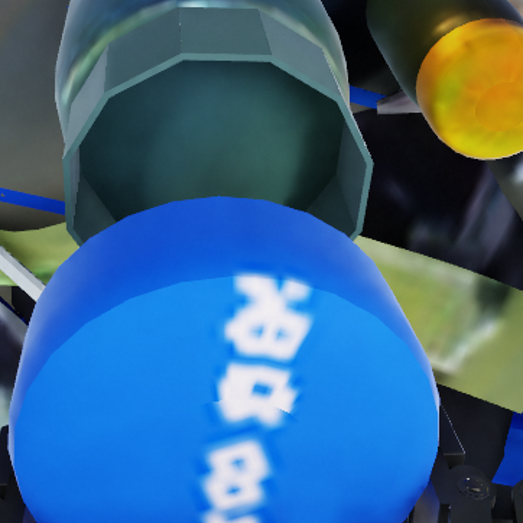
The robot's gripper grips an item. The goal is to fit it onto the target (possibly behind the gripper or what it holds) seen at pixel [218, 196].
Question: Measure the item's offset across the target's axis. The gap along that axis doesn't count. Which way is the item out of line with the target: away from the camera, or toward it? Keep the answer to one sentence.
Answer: It is out of line away from the camera.
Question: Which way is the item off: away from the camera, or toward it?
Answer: away
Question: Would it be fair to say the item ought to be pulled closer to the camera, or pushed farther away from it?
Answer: pulled
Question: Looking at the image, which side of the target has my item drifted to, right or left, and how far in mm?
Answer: Left, 4.2 mm
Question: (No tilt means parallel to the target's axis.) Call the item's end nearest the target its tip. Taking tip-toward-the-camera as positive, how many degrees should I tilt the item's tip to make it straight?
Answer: 7 degrees
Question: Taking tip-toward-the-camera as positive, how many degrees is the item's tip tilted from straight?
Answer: -7 degrees
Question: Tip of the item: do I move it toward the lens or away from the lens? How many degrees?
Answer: Toward the lens, 7°
